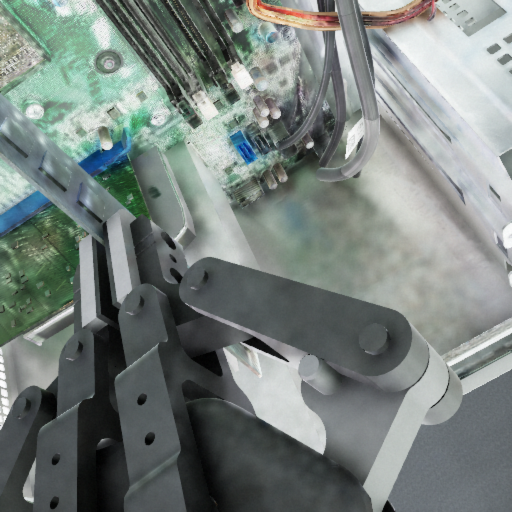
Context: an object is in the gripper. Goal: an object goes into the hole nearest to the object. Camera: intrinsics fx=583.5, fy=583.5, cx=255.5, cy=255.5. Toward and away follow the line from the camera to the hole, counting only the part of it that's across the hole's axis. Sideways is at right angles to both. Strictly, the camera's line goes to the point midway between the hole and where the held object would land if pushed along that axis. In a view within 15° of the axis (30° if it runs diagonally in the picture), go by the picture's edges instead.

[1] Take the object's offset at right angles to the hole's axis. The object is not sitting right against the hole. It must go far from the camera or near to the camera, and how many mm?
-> Far from the camera, by 19.0 mm.

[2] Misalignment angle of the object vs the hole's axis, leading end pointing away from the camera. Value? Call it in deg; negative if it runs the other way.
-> -23

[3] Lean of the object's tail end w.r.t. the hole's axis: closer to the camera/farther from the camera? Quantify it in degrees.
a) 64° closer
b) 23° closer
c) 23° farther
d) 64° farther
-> c

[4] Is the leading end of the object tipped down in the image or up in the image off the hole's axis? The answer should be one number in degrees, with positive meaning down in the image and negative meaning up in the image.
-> 3

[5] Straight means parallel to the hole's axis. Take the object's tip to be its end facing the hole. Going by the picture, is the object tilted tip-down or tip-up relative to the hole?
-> tip-down

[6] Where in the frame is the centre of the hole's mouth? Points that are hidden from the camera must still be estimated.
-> (224, 338)

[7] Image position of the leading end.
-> (254, 348)

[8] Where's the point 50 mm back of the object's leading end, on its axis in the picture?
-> (162, 267)

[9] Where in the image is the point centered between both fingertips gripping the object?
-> (126, 254)

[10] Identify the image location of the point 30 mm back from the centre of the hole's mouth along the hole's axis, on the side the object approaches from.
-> (187, 311)

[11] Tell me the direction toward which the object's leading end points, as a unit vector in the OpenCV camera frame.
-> [0.60, 0.61, 0.51]

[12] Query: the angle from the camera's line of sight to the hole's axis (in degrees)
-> 33°

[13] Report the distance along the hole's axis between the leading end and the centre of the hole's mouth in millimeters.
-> 8.7 mm

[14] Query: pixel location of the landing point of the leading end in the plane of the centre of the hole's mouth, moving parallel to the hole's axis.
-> (263, 355)

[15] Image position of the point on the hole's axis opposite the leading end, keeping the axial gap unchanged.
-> (214, 331)
